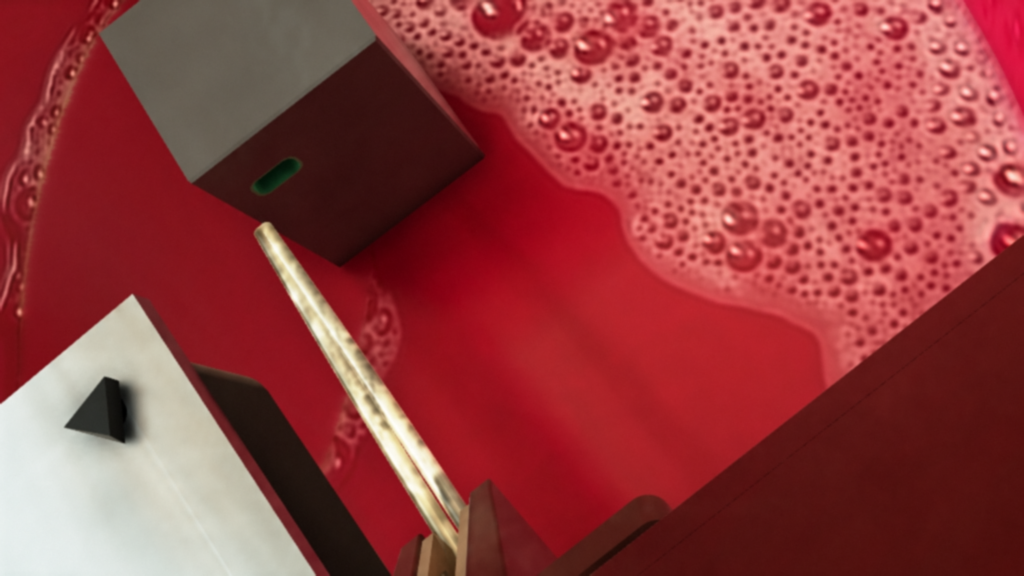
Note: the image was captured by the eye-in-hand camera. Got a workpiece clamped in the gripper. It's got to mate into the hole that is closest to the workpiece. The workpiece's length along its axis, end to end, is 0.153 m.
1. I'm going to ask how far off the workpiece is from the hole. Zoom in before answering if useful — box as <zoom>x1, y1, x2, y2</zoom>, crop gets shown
<zoom>120, 120, 350, 350</zoom>
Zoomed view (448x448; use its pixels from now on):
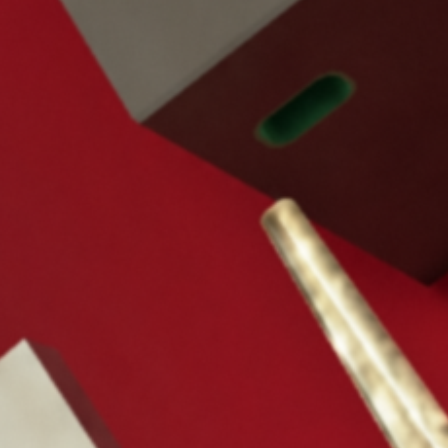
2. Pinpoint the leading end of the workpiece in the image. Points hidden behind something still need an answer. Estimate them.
[275, 208]
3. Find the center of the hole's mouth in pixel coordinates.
[305, 109]
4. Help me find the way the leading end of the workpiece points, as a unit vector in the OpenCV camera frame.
[-0.54, -0.72, 0.43]
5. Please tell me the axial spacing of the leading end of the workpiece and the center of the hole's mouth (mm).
8.0 mm
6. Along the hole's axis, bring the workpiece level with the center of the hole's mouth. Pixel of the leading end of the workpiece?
[228, 133]
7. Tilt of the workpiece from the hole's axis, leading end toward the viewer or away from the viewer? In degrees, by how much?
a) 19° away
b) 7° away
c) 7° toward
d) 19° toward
b
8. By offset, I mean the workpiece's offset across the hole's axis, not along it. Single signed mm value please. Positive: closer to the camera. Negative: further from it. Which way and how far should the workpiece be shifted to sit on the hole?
-3.1
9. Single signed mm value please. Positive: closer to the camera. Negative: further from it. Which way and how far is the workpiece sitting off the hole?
3.1
